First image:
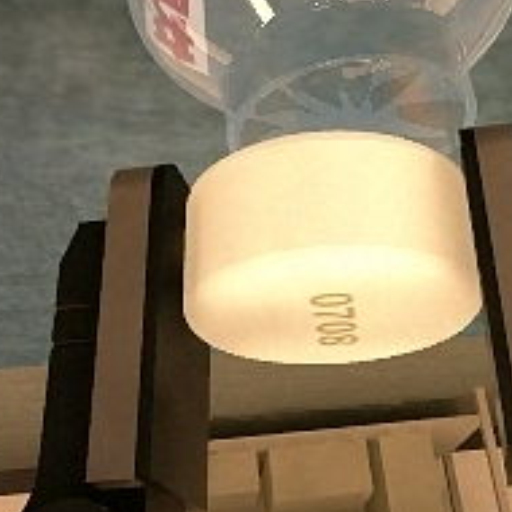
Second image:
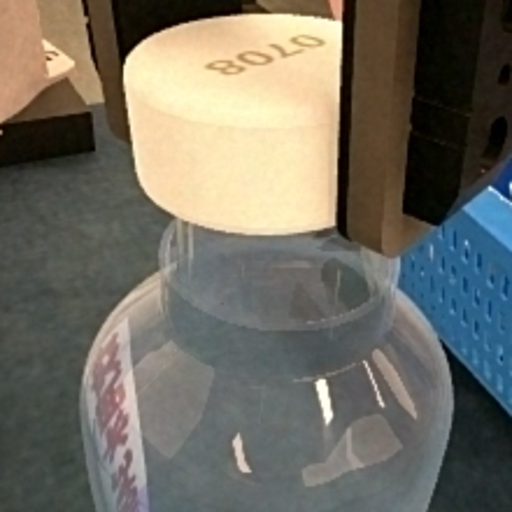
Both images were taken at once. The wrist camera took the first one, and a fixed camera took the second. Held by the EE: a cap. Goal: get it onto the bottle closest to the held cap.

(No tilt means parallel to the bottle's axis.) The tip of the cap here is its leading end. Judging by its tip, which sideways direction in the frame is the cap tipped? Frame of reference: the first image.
Right

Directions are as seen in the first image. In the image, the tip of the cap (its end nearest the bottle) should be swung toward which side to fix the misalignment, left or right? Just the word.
left

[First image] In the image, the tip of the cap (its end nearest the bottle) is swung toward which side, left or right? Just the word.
right

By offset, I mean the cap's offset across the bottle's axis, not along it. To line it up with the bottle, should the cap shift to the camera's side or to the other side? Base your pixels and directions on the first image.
the other side

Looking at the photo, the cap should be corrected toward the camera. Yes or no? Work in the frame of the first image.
No

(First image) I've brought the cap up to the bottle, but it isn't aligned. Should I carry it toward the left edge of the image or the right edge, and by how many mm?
The right edge, 4.6 mm

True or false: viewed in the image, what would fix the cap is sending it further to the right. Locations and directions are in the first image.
True

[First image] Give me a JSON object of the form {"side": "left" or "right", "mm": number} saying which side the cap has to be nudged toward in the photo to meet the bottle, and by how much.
{"side": "right", "mm": 4.6}
